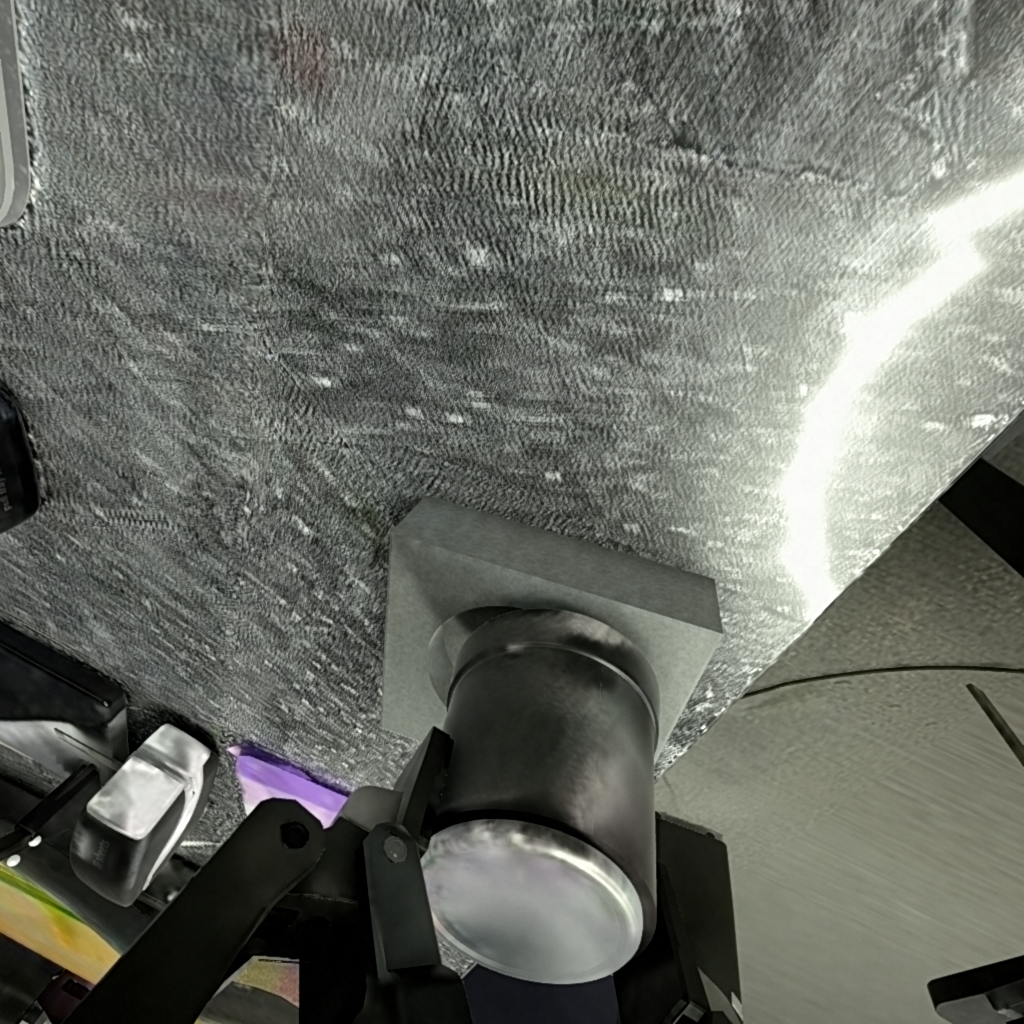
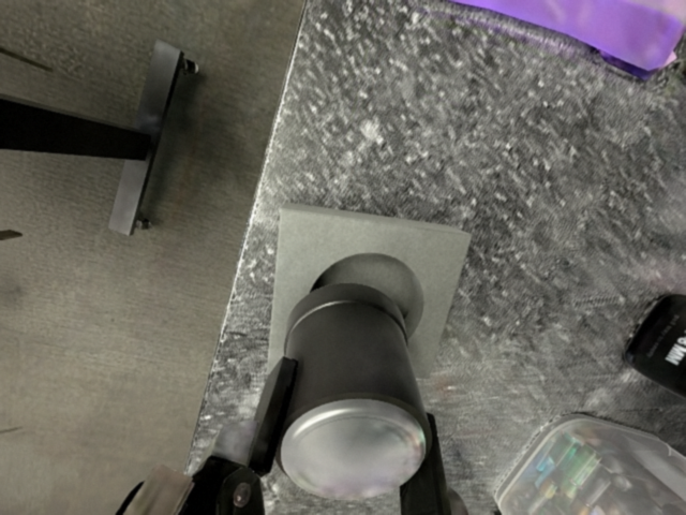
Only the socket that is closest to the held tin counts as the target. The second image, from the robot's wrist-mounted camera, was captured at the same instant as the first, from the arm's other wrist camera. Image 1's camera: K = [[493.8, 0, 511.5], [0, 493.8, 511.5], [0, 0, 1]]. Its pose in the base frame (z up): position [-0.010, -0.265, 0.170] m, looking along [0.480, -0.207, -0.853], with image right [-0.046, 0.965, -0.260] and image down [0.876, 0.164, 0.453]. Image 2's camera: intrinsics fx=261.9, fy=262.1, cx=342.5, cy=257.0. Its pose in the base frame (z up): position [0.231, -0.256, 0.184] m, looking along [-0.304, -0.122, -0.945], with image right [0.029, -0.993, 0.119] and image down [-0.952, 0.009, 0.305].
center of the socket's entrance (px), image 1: (518,685)
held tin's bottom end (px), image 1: (553,693)
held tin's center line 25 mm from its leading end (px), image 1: (544,749)
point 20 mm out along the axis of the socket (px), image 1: (505,726)
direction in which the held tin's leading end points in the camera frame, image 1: [0.19, -0.38, 0.90]
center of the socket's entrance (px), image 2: (366,310)
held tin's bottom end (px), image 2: (345,334)
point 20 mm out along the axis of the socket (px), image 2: (373,327)
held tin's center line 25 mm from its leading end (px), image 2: (347,365)
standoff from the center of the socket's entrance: 10.0 mm
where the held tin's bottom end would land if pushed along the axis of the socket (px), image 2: (343,326)
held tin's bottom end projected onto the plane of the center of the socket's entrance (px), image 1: (557,673)

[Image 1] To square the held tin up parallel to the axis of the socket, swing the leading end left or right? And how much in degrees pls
right, 3°

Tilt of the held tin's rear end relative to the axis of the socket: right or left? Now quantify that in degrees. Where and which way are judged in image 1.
right, 3°

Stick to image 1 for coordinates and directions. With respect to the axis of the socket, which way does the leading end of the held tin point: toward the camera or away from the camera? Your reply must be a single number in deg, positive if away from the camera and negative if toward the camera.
6

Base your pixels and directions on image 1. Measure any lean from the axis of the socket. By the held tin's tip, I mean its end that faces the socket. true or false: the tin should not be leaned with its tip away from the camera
true

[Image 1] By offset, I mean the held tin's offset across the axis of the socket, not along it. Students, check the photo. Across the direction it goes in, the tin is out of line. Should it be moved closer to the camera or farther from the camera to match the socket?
Farther

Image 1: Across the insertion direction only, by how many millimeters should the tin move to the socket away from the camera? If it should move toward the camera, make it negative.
+13.2 mm
